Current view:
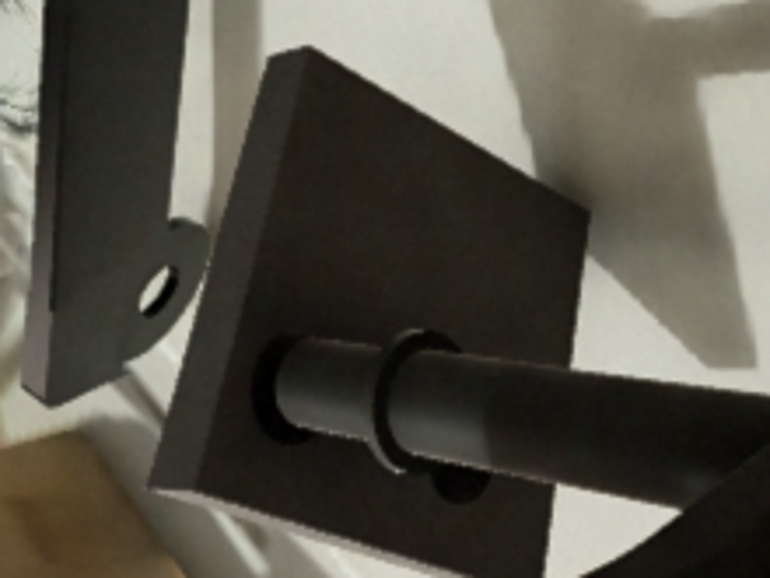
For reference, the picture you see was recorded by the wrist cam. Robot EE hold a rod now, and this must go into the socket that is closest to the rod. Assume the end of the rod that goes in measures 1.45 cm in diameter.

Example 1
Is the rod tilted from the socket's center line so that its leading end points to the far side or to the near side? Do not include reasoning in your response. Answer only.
far side
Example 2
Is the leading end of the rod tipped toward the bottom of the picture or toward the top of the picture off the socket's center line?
up
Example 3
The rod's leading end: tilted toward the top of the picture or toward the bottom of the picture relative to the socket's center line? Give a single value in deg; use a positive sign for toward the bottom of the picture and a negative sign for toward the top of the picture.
-7
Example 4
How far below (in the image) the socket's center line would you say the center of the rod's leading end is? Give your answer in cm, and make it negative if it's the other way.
-0.1
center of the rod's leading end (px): (309, 381)
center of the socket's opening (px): (293, 386)
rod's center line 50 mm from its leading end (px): (518, 417)
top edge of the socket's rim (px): (294, 330)
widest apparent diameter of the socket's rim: 115 px
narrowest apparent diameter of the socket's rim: 83 px
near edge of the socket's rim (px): (250, 388)
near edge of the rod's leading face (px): (275, 382)
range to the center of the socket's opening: 24.9 cm
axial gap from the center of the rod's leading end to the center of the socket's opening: 0.6 cm
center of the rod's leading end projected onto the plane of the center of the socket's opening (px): (287, 382)
